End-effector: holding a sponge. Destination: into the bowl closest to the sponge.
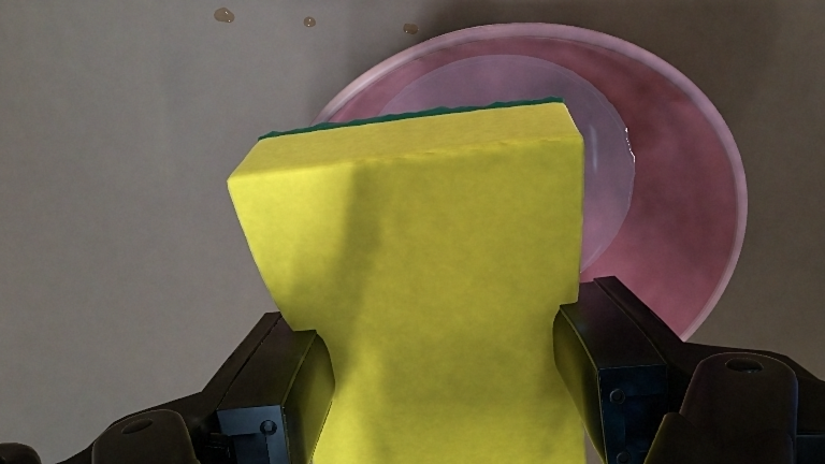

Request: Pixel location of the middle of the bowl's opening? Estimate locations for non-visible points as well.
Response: (504,260)

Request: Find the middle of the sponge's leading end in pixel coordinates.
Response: (433,296)

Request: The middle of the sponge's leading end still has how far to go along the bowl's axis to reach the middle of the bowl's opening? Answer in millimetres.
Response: 19.9 mm

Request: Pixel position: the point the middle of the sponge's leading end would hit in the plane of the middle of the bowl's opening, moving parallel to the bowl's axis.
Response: (433,254)

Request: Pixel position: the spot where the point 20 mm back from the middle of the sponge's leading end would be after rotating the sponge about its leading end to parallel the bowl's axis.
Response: (434,347)

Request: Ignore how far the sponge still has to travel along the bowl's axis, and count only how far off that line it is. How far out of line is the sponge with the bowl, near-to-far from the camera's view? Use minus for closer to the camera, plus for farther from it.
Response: -4.7 mm

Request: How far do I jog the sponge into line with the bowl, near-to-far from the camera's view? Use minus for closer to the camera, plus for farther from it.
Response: +4.7 mm

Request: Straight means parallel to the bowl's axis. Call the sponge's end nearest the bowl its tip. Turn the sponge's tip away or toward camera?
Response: toward

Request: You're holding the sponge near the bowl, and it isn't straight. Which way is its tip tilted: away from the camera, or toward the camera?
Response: away
